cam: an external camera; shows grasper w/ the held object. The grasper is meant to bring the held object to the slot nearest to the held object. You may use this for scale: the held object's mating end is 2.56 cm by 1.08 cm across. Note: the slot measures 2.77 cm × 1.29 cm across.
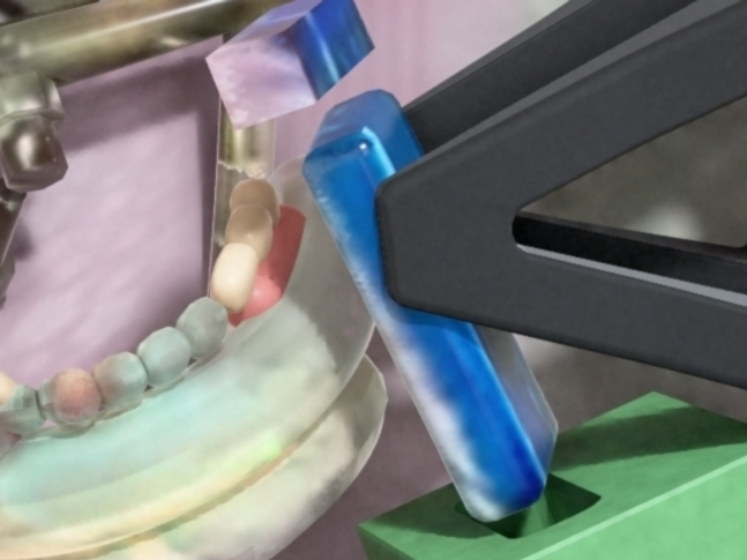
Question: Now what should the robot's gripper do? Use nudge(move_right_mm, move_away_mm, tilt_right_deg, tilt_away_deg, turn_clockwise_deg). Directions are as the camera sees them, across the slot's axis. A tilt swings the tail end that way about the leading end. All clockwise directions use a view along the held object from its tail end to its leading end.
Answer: nudge(0.0, -0.2, 2, 1, -27)
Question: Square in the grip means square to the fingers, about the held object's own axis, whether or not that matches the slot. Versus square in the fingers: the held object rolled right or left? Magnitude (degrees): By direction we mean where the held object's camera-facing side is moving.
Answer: left, 19 deg
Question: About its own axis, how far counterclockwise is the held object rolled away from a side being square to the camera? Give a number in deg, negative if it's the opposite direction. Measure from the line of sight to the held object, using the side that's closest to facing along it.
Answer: -13
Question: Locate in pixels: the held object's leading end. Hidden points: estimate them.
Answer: (519, 486)
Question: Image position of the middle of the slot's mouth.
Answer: (525, 502)
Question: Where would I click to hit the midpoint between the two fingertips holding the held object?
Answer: (360, 225)
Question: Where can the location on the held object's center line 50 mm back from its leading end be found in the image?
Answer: (369, 117)
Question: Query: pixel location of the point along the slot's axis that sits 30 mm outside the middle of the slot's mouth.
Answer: (442, 282)
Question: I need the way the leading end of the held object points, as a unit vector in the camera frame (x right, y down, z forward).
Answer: [0.35, 0.89, 0.28]
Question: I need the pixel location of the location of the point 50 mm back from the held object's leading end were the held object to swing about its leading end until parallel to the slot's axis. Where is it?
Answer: (379, 113)
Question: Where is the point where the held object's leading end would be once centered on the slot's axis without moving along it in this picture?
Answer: (519, 487)
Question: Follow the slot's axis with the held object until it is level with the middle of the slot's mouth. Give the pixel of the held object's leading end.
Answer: (525, 502)
